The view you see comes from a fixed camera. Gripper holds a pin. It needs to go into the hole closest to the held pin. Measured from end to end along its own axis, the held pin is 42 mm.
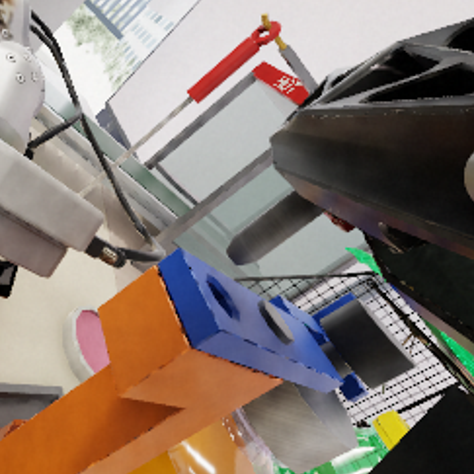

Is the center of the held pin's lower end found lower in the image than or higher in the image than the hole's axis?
Higher
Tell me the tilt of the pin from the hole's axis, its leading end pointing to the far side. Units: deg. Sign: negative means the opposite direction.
-0.3
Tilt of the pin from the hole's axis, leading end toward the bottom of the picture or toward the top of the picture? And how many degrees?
1.1° down
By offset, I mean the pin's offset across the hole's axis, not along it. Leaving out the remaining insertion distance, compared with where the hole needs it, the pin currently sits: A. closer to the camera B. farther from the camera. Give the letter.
B
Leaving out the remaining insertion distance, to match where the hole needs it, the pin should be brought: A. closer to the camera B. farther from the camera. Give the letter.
A
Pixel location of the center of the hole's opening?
(222, 296)
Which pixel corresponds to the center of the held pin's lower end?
(231, 258)
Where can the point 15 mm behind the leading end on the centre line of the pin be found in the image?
(285, 217)
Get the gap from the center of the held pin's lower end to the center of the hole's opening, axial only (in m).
0.0052
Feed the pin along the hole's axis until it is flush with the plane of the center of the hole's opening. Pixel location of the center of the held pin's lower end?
(213, 271)
